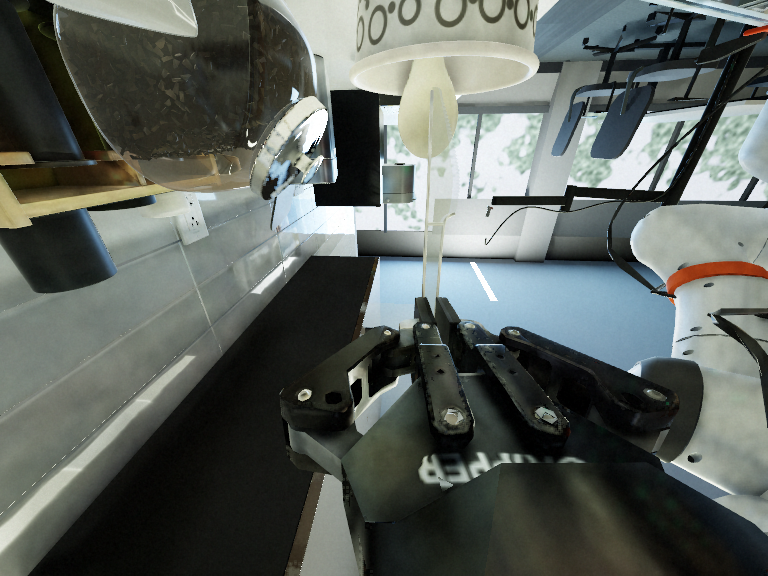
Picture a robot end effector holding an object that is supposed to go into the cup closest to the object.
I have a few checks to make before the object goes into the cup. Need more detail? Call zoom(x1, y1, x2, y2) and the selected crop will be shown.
zoom(340, 0, 650, 310)
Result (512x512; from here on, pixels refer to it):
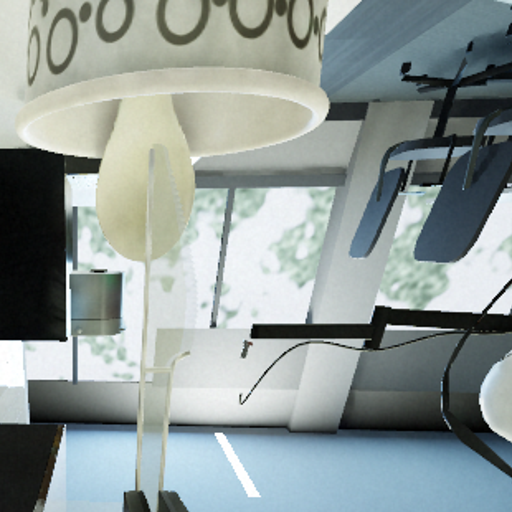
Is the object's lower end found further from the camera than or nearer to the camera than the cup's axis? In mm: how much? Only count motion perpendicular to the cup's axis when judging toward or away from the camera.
Can't tell exactly from this view: probably between 0 mm and 11 mm further. I'd look again from closer, or from another side.
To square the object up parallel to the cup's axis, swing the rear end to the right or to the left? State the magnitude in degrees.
1° left
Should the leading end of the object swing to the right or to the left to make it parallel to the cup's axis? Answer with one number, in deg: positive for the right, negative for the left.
1
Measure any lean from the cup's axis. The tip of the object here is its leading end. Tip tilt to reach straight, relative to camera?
12° toward the camera.
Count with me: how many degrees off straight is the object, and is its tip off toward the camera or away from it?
12 degrees, away from the camera.
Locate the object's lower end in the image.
(160, 143)
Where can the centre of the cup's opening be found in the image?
(161, 134)
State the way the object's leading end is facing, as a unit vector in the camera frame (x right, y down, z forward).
[0.01, -0.96, -0.26]
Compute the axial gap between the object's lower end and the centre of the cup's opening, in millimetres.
2
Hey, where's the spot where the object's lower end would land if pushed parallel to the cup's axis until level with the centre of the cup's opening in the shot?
(160, 137)
